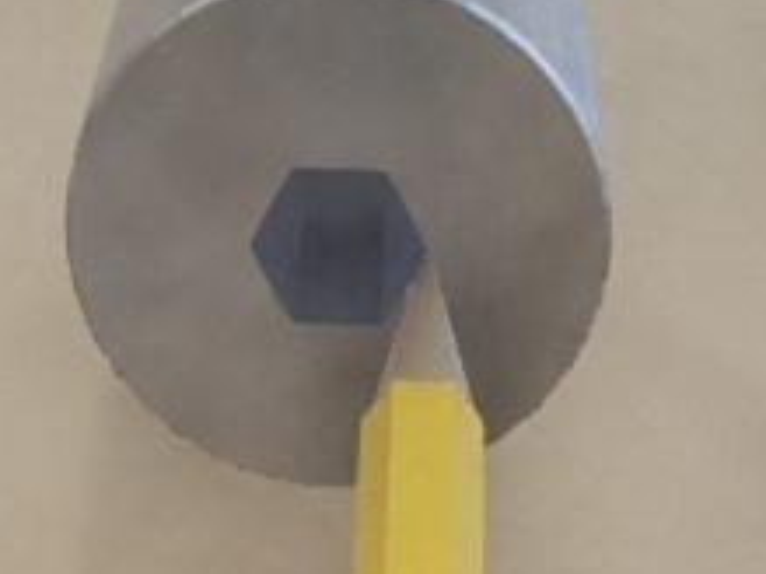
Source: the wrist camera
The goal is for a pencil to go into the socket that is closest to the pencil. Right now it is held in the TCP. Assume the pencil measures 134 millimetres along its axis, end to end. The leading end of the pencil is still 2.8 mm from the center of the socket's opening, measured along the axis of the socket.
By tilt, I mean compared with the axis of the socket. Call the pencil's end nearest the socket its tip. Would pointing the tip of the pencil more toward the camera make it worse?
Yes
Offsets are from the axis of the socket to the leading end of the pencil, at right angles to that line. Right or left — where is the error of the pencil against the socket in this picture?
Right
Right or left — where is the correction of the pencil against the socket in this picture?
Left
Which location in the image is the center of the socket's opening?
(338, 248)
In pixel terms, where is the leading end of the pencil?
(427, 264)
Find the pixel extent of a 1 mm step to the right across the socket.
14.6
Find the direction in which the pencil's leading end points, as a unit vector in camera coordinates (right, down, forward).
[0.02, -0.79, 0.61]
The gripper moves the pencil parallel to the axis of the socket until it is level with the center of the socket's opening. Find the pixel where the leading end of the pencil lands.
(427, 246)
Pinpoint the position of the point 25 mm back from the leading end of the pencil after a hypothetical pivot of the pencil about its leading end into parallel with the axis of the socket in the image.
(427, 441)
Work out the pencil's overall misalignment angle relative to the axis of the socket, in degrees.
13 degrees
